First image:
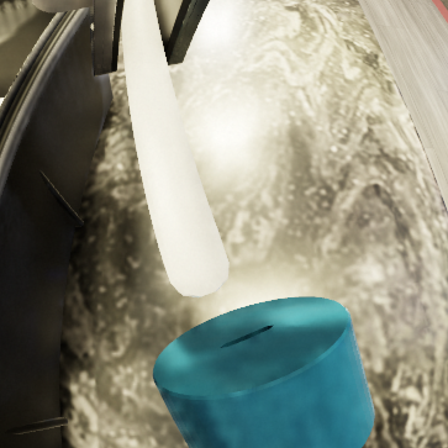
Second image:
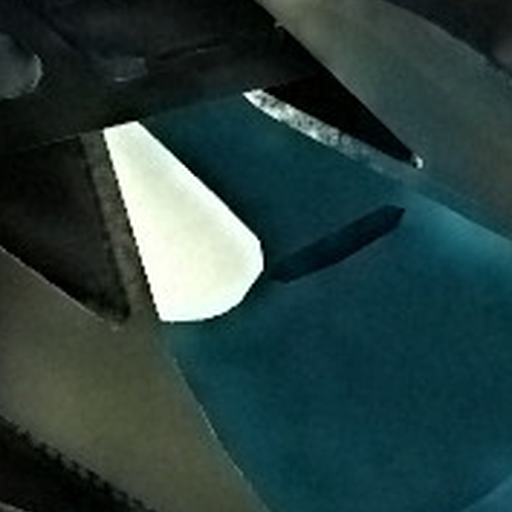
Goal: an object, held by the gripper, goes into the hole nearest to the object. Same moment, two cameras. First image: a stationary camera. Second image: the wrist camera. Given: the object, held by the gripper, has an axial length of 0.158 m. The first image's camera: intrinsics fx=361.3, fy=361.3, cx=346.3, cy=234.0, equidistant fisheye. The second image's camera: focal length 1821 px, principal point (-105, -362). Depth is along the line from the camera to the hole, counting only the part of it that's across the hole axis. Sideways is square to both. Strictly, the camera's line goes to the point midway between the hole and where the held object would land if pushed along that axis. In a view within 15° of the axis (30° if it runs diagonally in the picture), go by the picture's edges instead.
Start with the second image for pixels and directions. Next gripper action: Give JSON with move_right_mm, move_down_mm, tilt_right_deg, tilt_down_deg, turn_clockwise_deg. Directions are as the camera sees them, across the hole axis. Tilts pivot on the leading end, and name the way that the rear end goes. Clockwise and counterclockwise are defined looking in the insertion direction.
{"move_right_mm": 4.7, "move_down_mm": -8.2, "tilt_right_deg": 4, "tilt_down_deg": 14, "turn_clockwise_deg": 0}
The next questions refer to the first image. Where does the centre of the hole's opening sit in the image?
(248, 336)
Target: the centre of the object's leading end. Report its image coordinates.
(208, 294)
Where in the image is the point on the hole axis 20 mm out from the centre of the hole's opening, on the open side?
(221, 253)
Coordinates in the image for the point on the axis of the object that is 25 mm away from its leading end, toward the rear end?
(168, 177)
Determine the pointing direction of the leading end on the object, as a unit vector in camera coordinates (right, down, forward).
[0.37, 0.93, -0.02]
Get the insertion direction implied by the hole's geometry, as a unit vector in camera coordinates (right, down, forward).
[0.23, 0.96, 0.18]
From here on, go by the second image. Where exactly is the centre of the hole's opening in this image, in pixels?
(337, 246)
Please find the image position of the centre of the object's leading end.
(223, 304)
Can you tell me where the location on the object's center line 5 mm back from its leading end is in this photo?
(188, 272)
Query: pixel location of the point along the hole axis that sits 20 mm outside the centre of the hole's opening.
(229, 168)
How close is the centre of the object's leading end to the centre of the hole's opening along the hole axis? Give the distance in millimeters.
14.1 mm
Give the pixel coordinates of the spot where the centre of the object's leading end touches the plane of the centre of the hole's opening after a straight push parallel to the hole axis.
(301, 353)
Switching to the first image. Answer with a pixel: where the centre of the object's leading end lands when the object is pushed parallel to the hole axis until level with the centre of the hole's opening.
(231, 357)
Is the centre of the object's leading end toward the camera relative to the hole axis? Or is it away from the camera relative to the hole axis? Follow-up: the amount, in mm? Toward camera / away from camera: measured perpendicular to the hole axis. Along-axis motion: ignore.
toward, 8.0 mm
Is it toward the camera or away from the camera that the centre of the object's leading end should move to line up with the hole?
away
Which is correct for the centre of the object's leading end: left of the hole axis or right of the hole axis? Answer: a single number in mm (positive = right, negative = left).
-5.0
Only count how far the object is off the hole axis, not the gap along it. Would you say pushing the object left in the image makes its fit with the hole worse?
Yes
